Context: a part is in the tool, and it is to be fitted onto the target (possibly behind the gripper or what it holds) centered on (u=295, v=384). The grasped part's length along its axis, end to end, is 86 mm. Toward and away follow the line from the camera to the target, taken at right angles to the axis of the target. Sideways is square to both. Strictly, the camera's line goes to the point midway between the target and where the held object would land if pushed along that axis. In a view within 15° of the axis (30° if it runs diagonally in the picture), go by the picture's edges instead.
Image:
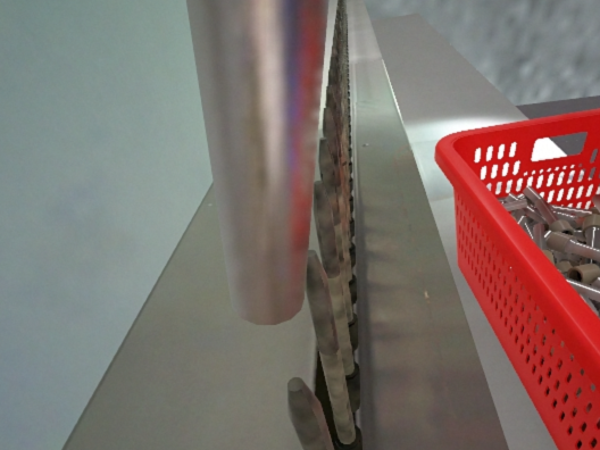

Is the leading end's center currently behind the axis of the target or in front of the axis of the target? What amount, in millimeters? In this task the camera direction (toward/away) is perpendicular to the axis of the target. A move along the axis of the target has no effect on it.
3.1 mm in front
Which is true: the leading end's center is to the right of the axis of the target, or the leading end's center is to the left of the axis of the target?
Right
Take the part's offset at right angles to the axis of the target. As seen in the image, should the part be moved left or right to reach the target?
Left
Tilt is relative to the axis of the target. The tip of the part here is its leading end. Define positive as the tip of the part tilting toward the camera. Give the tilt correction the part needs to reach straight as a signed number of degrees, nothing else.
7
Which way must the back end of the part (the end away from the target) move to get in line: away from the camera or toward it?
Away from the camera
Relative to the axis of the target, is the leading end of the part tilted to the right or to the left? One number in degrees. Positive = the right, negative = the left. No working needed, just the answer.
-12
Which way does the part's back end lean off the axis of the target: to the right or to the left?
Right
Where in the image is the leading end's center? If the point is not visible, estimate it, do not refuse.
[267, 297]
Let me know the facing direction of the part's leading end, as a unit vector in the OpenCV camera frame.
[-0.11, 0.66, 0.74]
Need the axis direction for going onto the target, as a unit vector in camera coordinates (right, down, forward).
[0.13, 0.69, 0.72]
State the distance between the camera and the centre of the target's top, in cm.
8.4 cm
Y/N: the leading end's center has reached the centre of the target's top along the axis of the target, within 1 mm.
No
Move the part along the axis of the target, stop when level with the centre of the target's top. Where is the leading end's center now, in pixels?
[301, 393]
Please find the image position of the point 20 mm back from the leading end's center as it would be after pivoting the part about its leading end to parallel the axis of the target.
[227, 182]
